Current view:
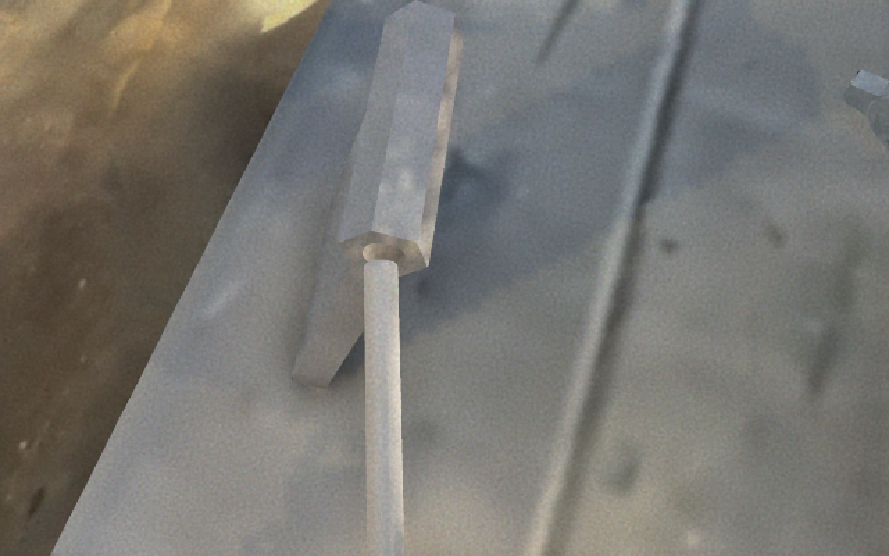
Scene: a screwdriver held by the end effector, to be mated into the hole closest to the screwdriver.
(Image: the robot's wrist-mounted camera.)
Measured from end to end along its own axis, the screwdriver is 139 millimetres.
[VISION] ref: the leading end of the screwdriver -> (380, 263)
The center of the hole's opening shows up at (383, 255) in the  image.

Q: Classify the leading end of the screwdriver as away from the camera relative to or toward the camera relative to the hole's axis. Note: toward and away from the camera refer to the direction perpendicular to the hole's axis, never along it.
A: toward
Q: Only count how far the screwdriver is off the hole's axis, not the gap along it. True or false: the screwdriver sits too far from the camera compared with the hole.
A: False
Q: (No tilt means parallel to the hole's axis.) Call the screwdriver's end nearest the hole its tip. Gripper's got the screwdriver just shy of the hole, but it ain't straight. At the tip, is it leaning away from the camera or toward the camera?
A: Toward
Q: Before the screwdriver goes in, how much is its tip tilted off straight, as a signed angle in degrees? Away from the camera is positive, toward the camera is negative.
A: -8°
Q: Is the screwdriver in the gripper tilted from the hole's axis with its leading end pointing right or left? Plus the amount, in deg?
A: 11° left
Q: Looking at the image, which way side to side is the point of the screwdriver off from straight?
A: Left
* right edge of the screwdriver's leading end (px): (397, 264)
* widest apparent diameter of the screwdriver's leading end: 34 px
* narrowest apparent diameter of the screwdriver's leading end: 12 px
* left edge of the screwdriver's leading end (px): (363, 263)
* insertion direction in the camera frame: [0.13, -0.87, 0.48]
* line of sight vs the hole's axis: 60°
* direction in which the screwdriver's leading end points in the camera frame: [-0.04, -0.94, 0.34]
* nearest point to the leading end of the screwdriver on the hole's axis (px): (375, 302)
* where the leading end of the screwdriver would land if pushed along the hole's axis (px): (389, 214)
